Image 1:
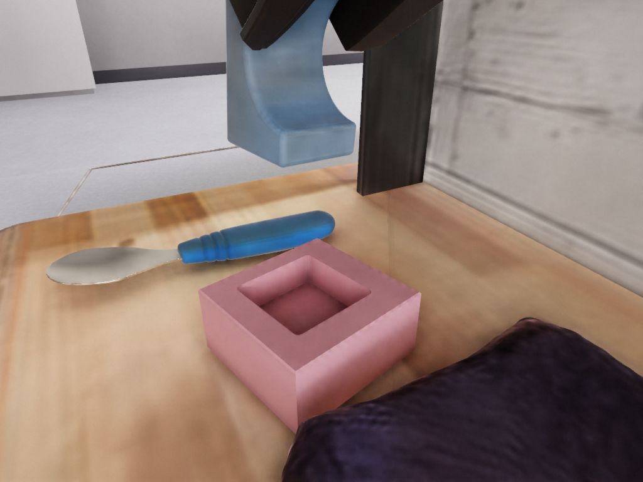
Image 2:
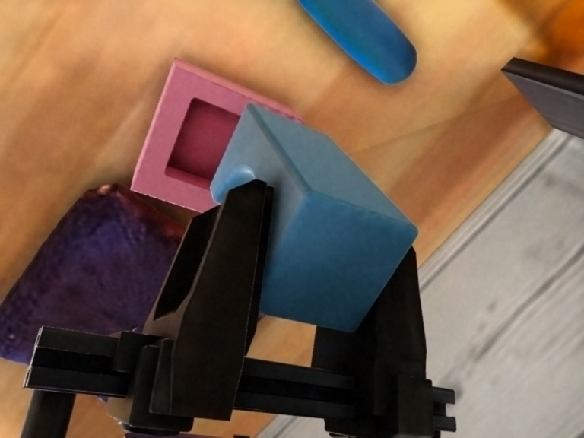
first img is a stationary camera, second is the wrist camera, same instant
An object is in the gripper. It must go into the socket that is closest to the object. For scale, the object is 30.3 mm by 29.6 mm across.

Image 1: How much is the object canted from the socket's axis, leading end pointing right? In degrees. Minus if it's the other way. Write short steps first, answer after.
Leading end at (290,148)
30 mm back along its center line: (295,49)
If it were straight, that would be at (286,49)
The difference has a component of 9.3 px right
At about 3.42 px/mm, that's 9.3 / 3.42 = 2.7 mm
Its rear end leans asin(2.7 / 30) = 5° that way, so its leading end points left
=> -5
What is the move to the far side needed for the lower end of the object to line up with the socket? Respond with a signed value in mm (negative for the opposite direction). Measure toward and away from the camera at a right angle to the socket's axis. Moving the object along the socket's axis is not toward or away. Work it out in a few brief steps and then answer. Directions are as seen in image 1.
Image 1: leading end at (290,148), socket at (303,290)
Image 2: leading end at (269,161), socket at (217,151)
Let g be the gap along the axis, d the offset away from image 1's camera, and s the offset to the right in image 1
s ≈ -2.8 mm
In image 1 it looks 45.6 mm out along the axis: 0.82 g + 0.58 d + 0.01 s = 45.6
In image 2 it looks 15.2 mm across the axis (right is positive): 0.96 d + 0.29 s = 15.2
Solving: g = 43.8 mm, d = 16.7 mm
=> -16.7
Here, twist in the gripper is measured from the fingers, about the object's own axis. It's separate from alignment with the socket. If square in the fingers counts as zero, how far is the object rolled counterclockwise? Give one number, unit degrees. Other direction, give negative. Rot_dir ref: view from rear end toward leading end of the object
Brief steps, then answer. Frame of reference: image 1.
Across its leading end, its midline runs from (251,155) to (323,143)
Square in the fingers, that would run from (251,155) to (323,143)
So it's rolled about 0°
=> 0
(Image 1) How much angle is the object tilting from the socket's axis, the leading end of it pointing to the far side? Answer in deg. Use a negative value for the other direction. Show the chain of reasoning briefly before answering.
If it were straight, the object would be seen about 72° from end-on
It's seen about 73° from end-on
Its rear end leans 73 - 72 = 1° to the far side, so its leading end points to the near side
=> -1
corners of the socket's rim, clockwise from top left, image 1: (234,287), (308,254), (373,292), (297,336)
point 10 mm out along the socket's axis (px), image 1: (302,265)
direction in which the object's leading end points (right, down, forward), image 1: [-0.08, 0.88, 0.46]
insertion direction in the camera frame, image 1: [0.01, 0.87, 0.49]
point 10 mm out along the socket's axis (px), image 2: (219,159)
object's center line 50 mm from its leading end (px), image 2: (319,246)
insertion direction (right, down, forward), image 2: [-0.21, -0.43, 0.88]
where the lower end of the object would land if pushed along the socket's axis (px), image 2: (250,125)
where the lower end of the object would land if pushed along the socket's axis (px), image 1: (294,264)
